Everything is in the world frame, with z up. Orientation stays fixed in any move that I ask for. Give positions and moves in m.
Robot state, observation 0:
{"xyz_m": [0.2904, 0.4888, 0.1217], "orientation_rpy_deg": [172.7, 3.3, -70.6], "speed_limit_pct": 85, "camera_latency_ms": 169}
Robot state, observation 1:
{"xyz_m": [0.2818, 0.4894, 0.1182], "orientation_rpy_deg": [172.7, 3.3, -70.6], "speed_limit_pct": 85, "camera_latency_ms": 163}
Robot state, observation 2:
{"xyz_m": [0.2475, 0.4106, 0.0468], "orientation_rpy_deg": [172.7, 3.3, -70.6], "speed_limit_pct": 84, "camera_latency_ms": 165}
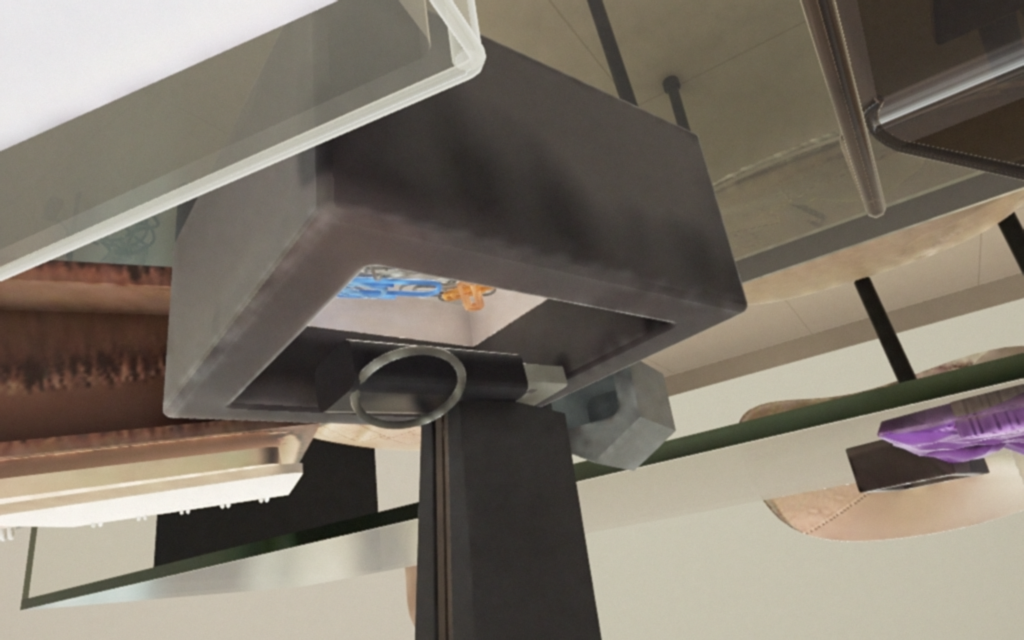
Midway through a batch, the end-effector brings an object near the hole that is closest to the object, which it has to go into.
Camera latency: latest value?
165 ms
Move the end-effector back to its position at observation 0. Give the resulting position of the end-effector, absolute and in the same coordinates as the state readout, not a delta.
[0.2904, 0.4888, 0.1217]
